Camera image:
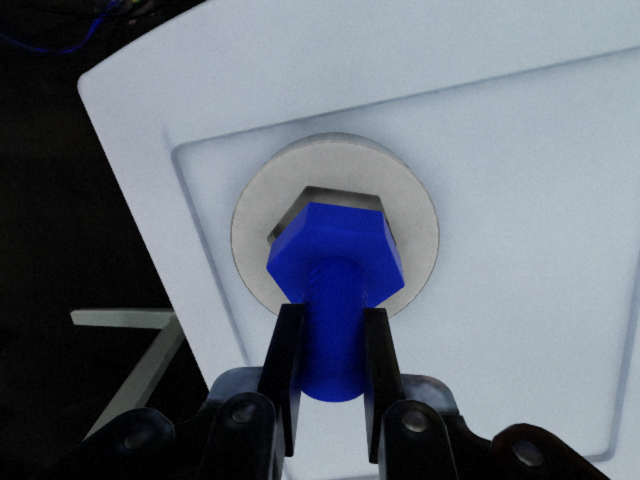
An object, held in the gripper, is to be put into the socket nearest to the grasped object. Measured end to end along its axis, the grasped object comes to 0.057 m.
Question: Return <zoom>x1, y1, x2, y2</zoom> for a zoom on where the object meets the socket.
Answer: <zoom>150, 110, 480, 440</zoom>
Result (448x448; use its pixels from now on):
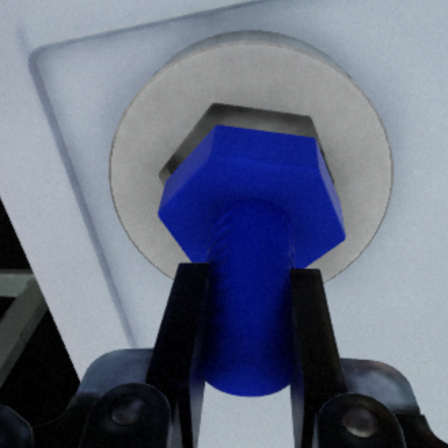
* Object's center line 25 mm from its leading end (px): (250, 258)
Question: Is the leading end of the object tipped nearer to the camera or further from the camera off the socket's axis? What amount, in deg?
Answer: 17° nearer
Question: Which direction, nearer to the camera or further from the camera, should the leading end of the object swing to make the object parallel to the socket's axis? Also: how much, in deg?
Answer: 17° further
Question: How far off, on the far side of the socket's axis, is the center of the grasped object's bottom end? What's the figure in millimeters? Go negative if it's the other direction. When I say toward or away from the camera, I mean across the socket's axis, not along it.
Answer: -3
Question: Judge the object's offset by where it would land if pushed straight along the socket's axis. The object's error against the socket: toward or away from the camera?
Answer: Toward
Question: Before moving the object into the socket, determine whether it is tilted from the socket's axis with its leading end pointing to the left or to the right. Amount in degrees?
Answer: 1° right
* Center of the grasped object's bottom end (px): (253, 192)
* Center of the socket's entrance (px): (249, 187)
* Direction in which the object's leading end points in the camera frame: [0.07, -0.65, 0.76]
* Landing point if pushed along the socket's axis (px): (253, 179)
